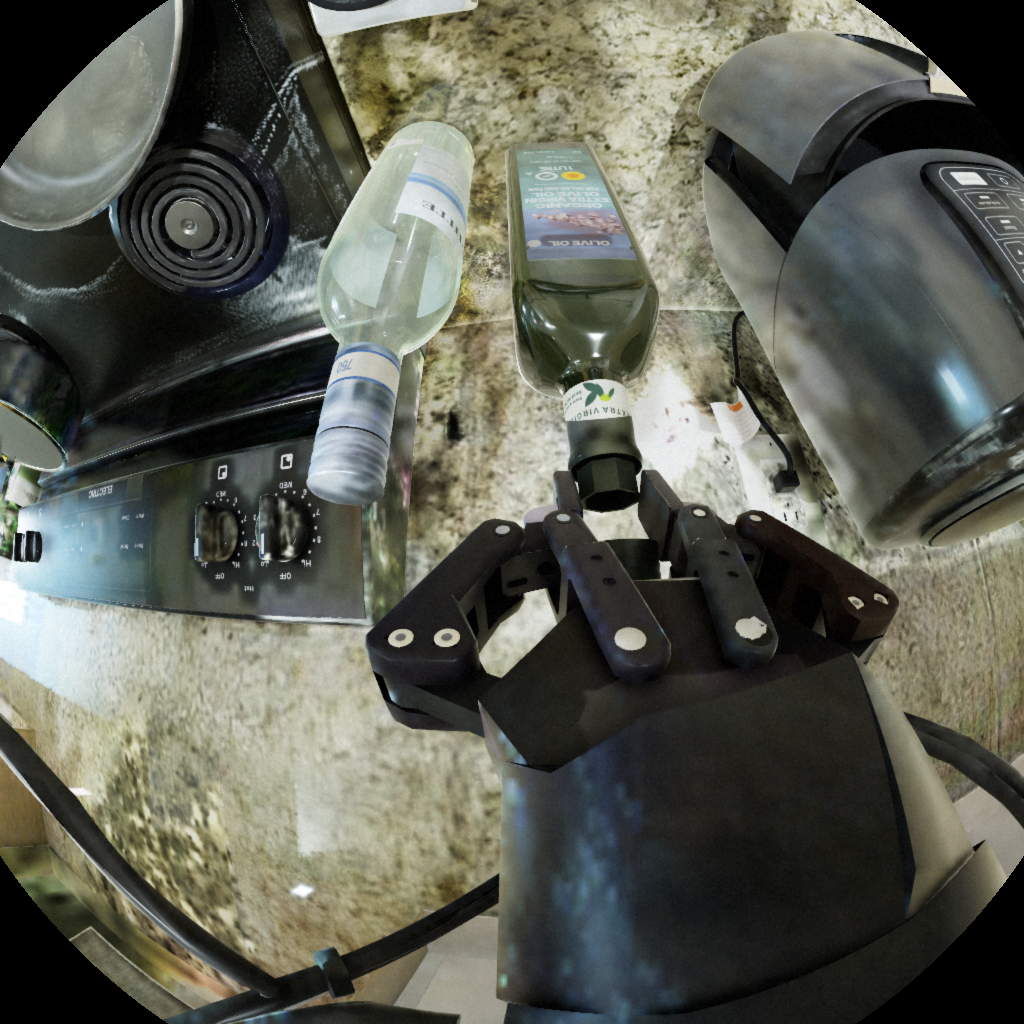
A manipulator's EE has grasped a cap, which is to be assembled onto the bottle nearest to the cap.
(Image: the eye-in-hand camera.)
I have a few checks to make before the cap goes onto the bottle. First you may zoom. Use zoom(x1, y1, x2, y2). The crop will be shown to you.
zoom(530, 420, 710, 600)
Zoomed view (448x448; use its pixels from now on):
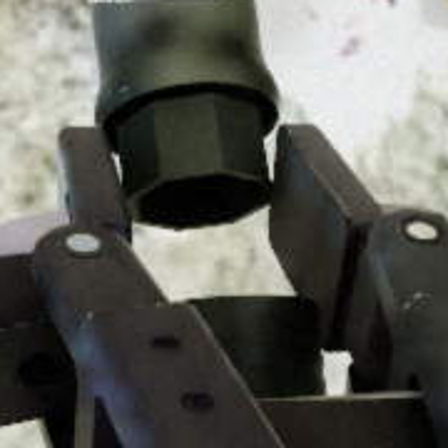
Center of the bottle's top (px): (199, 202)
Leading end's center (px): (214, 314)
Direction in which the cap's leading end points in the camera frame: [-0.03, -0.97, 0.24]
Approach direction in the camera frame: [-0.03, -0.93, 0.37]
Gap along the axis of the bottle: 23 mm
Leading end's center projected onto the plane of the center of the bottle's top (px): (197, 172)
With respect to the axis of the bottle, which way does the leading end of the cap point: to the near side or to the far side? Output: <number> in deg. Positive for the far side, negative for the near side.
-8
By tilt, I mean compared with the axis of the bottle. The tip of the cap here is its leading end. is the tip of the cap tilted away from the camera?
no
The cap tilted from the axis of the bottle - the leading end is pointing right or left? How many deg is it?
Right, 2 degrees
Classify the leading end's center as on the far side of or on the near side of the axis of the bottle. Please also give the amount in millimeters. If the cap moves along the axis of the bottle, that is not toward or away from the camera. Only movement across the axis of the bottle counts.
Near side, 12 mm
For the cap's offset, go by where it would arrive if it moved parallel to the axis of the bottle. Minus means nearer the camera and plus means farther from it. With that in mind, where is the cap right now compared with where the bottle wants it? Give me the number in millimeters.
-12 mm
